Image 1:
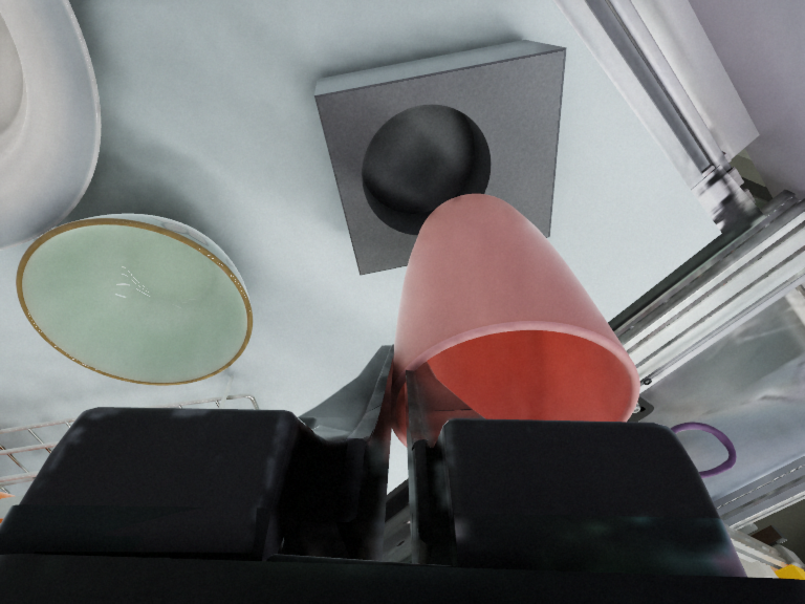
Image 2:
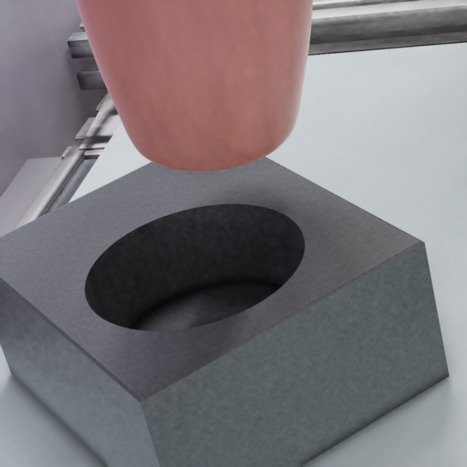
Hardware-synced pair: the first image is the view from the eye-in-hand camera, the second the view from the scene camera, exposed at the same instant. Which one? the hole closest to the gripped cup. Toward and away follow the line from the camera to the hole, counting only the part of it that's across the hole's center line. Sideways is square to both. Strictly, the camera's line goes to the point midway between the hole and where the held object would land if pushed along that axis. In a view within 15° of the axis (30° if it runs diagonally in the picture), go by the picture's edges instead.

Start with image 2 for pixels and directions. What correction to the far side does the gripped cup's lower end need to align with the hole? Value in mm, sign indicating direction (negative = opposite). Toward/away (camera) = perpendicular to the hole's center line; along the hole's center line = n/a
-22.9

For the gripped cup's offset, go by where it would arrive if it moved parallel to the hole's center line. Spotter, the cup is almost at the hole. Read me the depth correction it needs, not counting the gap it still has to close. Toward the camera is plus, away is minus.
+22.9 mm

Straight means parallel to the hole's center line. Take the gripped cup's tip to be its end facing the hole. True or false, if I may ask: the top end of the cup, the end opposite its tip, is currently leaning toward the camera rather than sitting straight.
True

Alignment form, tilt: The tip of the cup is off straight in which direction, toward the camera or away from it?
The tip is off straight by 8° away from the camera.

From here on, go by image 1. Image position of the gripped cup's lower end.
(470, 240)

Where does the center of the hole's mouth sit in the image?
(427, 176)

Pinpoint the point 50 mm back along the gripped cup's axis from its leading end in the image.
(484, 302)

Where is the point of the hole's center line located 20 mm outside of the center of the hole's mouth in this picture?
(434, 189)

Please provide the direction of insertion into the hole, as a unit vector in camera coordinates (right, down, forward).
[-0.14, -0.59, 0.79]

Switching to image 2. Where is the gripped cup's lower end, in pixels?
(213, 126)

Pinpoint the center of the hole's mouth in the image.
(194, 263)

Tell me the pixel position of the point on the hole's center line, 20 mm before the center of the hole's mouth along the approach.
(179, 210)

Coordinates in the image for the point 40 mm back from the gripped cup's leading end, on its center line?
(199, 17)

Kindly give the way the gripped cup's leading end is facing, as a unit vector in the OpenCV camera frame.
[0.10, 0.79, 0.61]

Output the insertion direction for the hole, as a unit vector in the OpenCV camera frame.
[0.22, 0.84, 0.50]

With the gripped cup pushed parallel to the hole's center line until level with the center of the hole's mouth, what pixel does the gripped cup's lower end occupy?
(236, 215)

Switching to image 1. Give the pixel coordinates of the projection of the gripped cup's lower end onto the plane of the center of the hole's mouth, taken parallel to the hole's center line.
(454, 213)
